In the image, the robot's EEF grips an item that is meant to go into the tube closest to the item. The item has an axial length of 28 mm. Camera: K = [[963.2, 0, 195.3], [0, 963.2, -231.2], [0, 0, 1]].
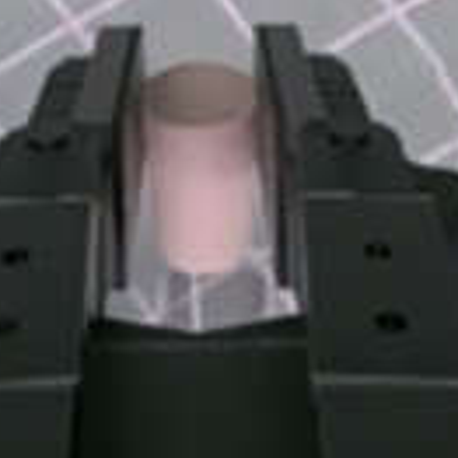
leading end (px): (203, 241)
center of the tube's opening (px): (214, 290)
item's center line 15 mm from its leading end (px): (201, 162)
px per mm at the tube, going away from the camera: 4.7
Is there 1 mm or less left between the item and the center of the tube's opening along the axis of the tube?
no
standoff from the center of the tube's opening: 10.2 mm
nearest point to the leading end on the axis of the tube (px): (213, 240)
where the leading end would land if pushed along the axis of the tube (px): (204, 291)
